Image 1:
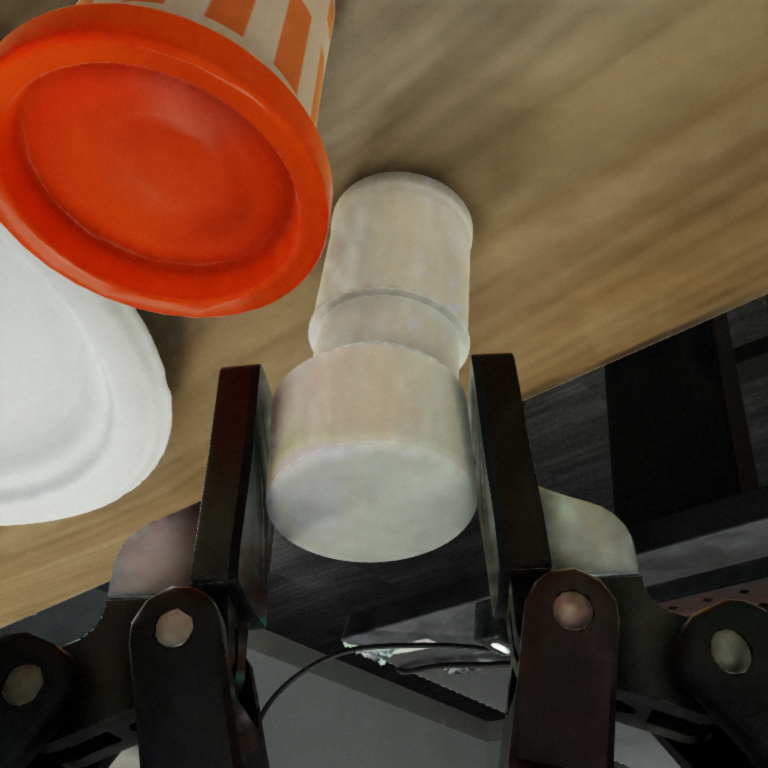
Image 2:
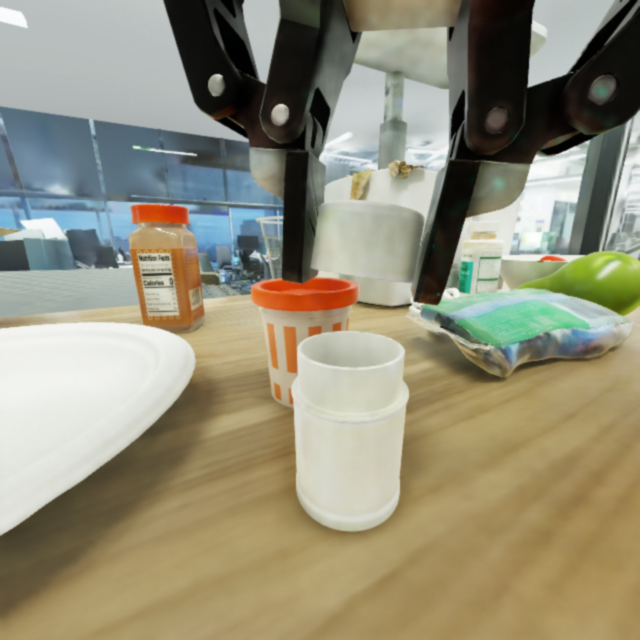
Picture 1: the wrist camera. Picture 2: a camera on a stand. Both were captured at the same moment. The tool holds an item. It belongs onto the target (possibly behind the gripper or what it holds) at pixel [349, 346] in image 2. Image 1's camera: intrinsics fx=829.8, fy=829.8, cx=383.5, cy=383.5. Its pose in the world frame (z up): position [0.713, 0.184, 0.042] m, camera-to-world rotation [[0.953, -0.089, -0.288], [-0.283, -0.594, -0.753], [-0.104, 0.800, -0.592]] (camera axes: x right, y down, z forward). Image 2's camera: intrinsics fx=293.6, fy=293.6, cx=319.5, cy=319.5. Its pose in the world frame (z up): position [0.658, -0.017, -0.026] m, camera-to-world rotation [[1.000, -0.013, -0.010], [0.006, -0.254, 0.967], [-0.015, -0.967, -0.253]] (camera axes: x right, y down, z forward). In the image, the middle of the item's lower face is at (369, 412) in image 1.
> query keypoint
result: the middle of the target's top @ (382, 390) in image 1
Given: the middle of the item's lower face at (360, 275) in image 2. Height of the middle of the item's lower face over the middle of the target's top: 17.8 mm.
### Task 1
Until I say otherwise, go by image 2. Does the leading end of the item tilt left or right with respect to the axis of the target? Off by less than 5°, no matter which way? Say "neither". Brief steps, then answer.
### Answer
Leading end at (360, 275)
20 mm back along its center line: (371, 210)
If it were straight, that would be at (362, 209)
The difference has a component of 9.6 px right
At about 3.31 px/mm, that's 9.6 / 3.31 = 2.9 mm
Its rear end leans asin(2.9 / 20) = 8° that way, so its leading end points left
=> left
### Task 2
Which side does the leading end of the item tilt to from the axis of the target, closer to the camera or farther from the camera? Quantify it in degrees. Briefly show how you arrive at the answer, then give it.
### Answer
If it were straight, the item would be seen about 84° from end-on
It's seen about 88° from end-on
Its rear end leans 88 - 84 = 4° farther from the camera, so its leading end points closer to the camera
=> closer, 4°
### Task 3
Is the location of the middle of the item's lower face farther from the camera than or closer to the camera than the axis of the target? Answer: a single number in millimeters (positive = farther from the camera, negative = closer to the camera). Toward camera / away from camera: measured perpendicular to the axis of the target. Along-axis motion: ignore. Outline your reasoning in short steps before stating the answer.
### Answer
Image 2: leading end at (360, 275), target at (349, 346)
Image 1: leading end at (369, 412), target at (382, 390)
Let g be the gap along the axis, d the offset away from image 2's camera, and s the offset to the right in image 2
s ≈ 2.9 mm
In image 2 it looks 22.7 mm out along the axis: 0.94 g + 0.34 d - 0.01 s = 22.7
In image 1 it looks 3.9 mm out along the axis: 0.81 g - 0.57 d - 0.15 s = 3.9
Solving: g = 17.8 mm, d = 17.7 mm
=> +17.7
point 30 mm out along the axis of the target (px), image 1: (364, 527)
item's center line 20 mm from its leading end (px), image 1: (371, 513)
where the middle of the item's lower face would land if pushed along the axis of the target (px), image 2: (359, 328)
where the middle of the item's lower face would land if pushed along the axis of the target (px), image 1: (381, 331)
